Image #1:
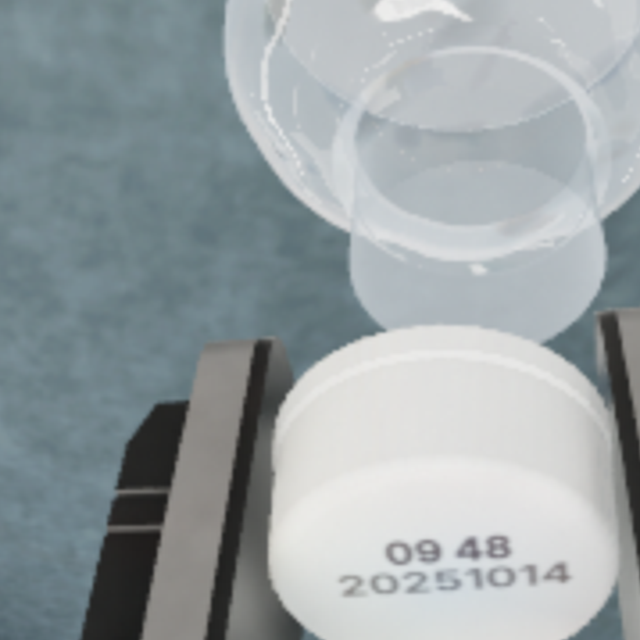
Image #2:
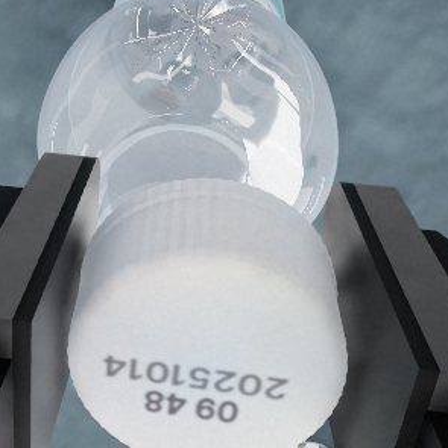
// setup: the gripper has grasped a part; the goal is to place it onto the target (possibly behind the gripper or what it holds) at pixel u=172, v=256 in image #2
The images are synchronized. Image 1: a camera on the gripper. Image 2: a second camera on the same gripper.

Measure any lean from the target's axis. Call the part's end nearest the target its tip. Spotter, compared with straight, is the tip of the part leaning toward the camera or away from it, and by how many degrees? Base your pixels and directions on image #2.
Toward the camera, 2°
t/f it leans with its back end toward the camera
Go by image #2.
false
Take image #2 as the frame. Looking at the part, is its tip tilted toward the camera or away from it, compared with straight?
toward
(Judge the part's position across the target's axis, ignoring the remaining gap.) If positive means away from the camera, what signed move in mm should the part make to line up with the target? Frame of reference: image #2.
+6.3 mm
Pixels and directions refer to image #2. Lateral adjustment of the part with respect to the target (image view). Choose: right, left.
Left
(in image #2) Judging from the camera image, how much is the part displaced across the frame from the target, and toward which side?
4.6 mm toward the right
